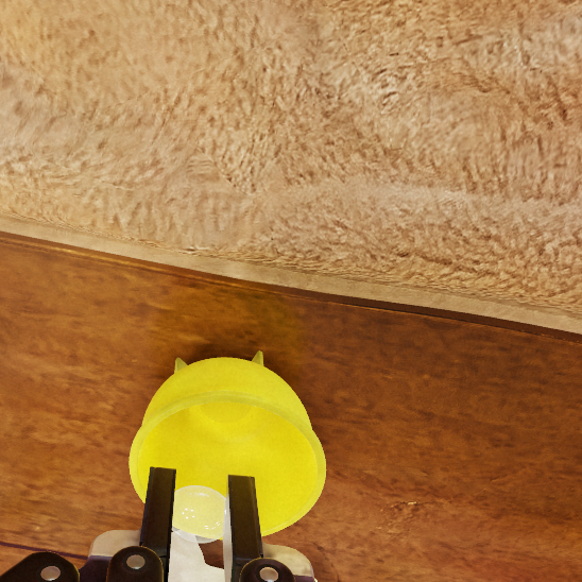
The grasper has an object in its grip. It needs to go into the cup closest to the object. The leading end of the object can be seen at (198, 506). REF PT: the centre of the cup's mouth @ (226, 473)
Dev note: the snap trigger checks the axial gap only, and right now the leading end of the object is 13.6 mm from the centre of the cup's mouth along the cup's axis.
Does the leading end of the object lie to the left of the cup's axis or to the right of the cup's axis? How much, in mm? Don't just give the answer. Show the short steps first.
Leading end at (198, 506), cup at (226, 473)
Gap along the axis ≈ 13.6 mm
Pushed straight in, it lands at (200, 471)
Its miss has a component of 26.3 px to the left
Scale that way ≈ 3.28 px/mm
Offset = 26.3 / 3.28 = 8.0 mm
Final answer: Left, 8.0 mm
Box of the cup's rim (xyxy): [137, 403, 317, 535]
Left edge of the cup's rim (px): (137, 468)
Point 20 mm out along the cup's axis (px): (226, 526)
